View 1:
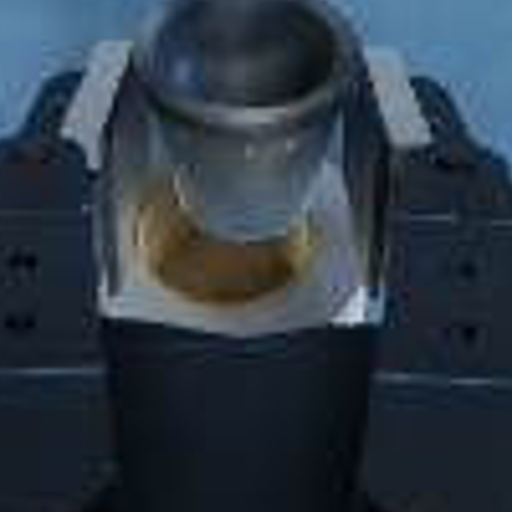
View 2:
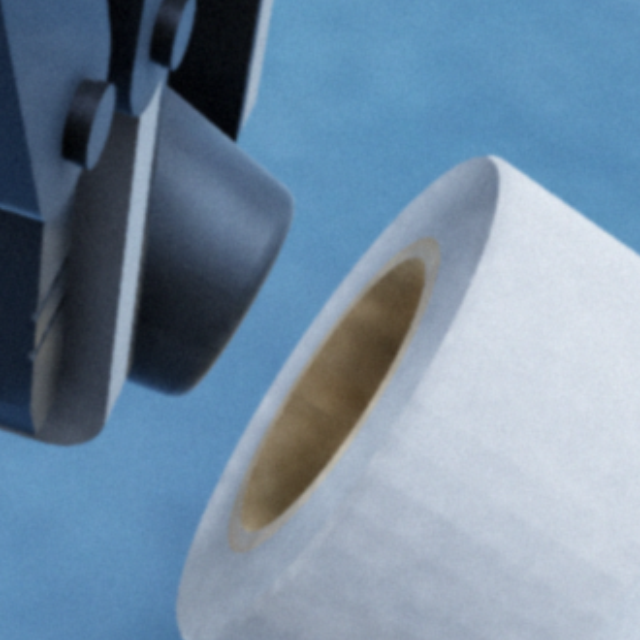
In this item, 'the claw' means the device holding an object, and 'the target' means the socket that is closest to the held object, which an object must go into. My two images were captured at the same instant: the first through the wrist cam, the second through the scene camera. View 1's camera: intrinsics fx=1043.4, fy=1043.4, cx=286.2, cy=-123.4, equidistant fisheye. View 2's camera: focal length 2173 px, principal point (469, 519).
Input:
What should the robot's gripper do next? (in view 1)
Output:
Swing the object's back end 4° to the near side, pivoting on its leading end. Move the object 3.6 mm left. Then slide it straight in.

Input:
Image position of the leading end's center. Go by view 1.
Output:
(245, 196)

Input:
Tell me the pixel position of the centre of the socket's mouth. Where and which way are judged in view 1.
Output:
(222, 235)

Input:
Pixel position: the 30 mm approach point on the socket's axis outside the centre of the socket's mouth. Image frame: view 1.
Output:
(221, 112)

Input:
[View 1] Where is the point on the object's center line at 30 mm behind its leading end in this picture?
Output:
(247, 51)

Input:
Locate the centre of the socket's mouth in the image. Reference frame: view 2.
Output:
(331, 393)

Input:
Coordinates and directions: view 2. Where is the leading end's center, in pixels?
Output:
(240, 300)

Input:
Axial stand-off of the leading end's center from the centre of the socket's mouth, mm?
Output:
10.6 mm

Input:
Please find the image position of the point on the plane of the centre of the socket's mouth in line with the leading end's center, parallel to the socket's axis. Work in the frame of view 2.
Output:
(341, 365)

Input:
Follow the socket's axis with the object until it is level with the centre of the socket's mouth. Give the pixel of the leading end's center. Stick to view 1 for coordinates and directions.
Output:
(244, 235)

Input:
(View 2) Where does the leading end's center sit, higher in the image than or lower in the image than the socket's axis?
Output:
higher

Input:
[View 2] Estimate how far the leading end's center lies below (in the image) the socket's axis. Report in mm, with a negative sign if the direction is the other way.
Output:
-2.5

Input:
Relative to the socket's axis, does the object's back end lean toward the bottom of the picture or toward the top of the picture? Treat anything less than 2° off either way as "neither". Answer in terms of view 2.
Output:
down

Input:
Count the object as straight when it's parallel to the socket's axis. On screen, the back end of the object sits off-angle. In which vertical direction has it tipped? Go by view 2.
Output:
Down

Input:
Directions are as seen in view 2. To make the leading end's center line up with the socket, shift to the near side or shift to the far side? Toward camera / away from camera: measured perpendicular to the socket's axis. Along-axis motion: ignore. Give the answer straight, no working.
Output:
near side
